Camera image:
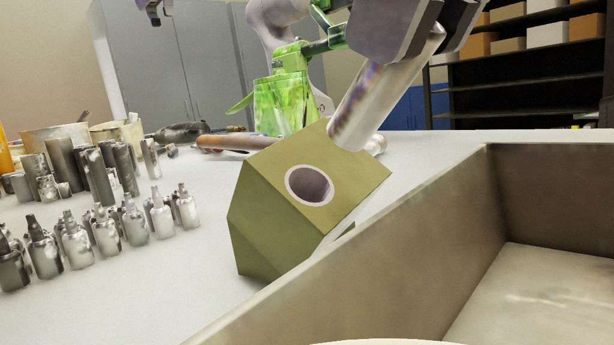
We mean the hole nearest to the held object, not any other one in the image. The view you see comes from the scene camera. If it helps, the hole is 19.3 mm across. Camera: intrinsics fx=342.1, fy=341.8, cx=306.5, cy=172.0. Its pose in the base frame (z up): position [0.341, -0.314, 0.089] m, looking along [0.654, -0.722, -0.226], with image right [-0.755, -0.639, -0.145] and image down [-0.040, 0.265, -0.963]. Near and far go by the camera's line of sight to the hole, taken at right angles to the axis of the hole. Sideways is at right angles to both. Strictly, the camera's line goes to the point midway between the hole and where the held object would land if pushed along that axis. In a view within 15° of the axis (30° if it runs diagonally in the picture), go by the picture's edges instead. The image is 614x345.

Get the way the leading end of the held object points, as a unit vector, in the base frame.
[0.71, -0.06, -0.71]
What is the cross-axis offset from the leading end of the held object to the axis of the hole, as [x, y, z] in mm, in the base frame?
[0.5, 8.2, -1.0]
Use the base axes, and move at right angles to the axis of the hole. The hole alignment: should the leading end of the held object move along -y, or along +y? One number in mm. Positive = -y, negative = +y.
-8
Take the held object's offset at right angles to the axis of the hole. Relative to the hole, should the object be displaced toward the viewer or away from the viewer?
Toward the viewer
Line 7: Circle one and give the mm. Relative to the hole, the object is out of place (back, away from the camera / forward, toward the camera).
Back, away from the camera, 8 mm
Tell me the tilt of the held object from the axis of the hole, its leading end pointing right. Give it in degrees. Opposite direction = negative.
-3
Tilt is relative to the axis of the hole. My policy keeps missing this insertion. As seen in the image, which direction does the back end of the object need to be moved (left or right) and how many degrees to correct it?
Left, 3 degrees
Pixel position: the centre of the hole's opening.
(309, 184)
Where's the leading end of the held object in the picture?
(345, 136)
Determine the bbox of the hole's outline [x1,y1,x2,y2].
[288, 167, 330, 202]
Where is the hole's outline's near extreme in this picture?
(301, 199)
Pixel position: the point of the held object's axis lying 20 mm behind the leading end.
(371, 96)
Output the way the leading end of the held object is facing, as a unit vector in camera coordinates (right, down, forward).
[-0.39, 0.64, 0.67]
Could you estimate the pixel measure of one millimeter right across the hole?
2.3
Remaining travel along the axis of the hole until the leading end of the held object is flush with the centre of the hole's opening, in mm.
26 mm
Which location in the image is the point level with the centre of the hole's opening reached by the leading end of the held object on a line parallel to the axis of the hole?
(321, 177)
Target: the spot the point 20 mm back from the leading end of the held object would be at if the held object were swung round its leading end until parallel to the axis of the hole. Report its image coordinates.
(368, 96)
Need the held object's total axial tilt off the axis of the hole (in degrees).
4
